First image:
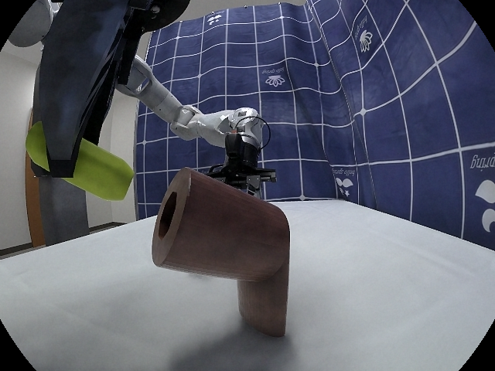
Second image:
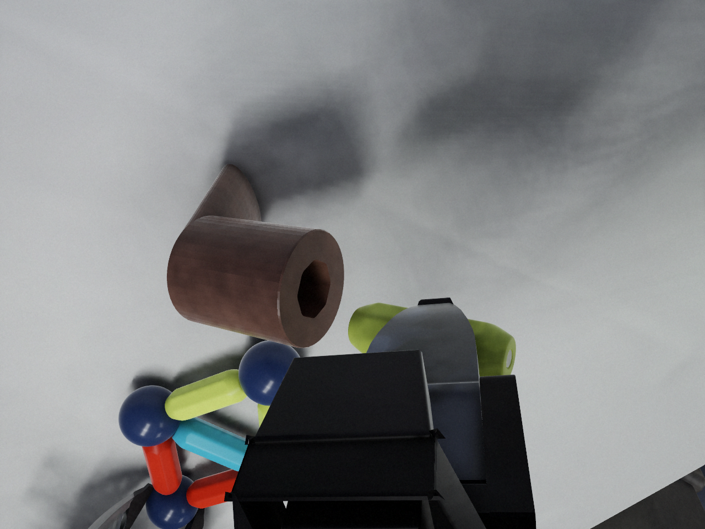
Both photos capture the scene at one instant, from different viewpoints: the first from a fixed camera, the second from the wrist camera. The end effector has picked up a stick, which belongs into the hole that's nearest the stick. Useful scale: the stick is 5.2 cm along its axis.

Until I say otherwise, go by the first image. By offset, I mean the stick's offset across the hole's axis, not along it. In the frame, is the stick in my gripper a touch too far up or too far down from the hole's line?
up
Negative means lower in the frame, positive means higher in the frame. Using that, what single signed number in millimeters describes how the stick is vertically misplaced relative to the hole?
+5.5 mm
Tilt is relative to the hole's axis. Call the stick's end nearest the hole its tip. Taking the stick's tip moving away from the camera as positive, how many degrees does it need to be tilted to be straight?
-3°
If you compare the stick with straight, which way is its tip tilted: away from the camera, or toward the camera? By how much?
Away from the camera, 3 degrees
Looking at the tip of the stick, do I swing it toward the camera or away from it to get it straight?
Toward
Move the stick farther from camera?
No
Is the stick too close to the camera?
No.
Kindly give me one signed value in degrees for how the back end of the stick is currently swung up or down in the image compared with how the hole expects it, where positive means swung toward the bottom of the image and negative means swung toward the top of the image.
-3°
